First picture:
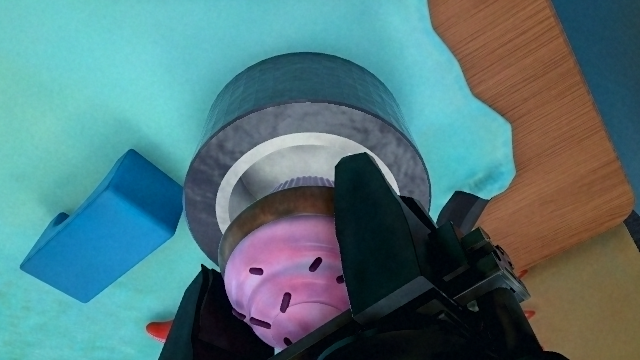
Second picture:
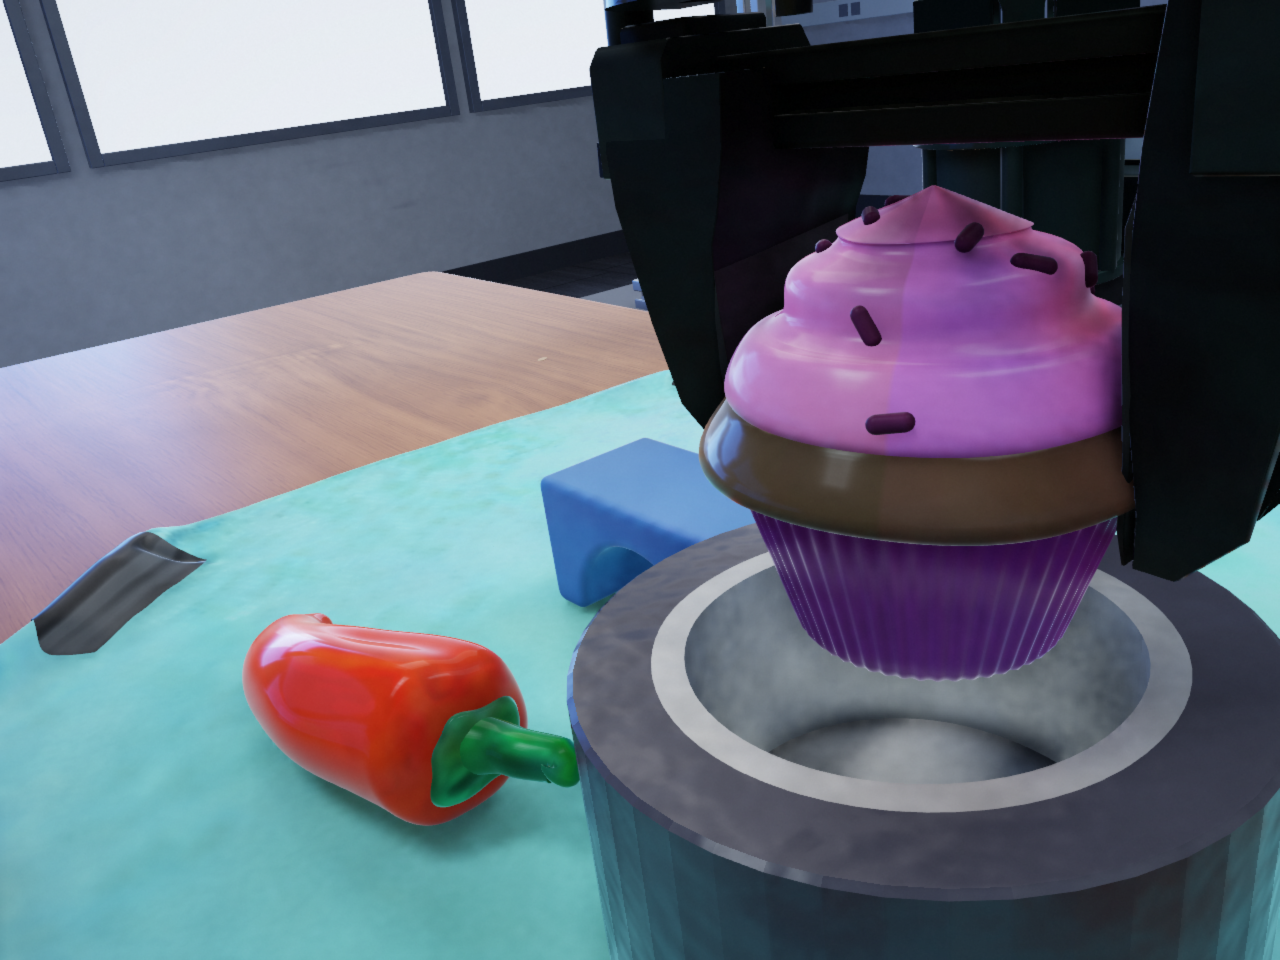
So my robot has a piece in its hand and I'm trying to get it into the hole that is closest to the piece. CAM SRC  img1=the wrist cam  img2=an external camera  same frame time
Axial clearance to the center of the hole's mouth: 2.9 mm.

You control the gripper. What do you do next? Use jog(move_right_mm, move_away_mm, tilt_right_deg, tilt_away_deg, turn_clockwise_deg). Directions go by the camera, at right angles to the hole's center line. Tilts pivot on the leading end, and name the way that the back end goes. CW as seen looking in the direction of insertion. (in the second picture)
jog(-2.7, -0.4, -1, -1, 0)
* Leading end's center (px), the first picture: (309, 212)
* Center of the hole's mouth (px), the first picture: (308, 213)
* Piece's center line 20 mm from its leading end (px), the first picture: (310, 255)
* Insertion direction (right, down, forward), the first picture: [-0.05, -0.58, 0.82]
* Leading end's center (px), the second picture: (927, 618)
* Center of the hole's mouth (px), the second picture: (904, 640)
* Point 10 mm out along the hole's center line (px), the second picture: (903, 567)
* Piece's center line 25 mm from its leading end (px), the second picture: (929, 421)
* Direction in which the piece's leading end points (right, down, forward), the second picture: [0.09, 0.93, 0.36]
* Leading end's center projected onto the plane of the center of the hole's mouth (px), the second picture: (928, 638)
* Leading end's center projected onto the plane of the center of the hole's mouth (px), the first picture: (309, 207)
